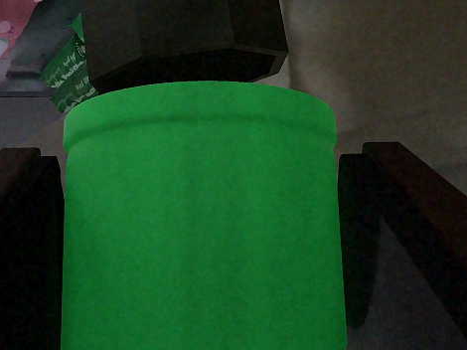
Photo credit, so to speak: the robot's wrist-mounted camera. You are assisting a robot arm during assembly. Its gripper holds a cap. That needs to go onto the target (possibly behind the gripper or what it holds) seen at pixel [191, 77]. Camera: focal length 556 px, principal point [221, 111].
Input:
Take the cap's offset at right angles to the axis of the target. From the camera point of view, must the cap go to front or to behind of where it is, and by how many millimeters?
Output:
To behind, 3.5 mm
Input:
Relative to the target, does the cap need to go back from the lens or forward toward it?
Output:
Back from the lens, 3.5 mm.
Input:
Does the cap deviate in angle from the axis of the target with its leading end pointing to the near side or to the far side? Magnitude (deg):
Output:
7.0 degrees to the far side
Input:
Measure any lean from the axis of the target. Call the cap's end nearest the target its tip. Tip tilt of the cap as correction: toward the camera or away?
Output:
As correction, the tip should be tilted 7.0° toward the camera.
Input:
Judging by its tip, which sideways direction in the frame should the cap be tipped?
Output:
Left
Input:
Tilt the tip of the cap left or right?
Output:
Left
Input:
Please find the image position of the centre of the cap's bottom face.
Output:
[200, 125]
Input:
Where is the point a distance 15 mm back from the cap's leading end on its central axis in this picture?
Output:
[203, 260]
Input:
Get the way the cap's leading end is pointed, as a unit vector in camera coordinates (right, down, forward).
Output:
[-0.03, -0.96, 0.29]
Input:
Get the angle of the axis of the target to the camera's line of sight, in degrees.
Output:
76.3
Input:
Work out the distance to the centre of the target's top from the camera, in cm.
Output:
6.9 cm
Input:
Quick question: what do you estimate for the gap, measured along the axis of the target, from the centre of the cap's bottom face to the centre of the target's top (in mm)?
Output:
6.6
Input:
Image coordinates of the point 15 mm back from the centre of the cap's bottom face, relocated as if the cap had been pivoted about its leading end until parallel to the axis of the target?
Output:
[221, 258]
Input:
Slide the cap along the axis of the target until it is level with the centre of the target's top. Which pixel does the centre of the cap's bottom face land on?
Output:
[192, 70]
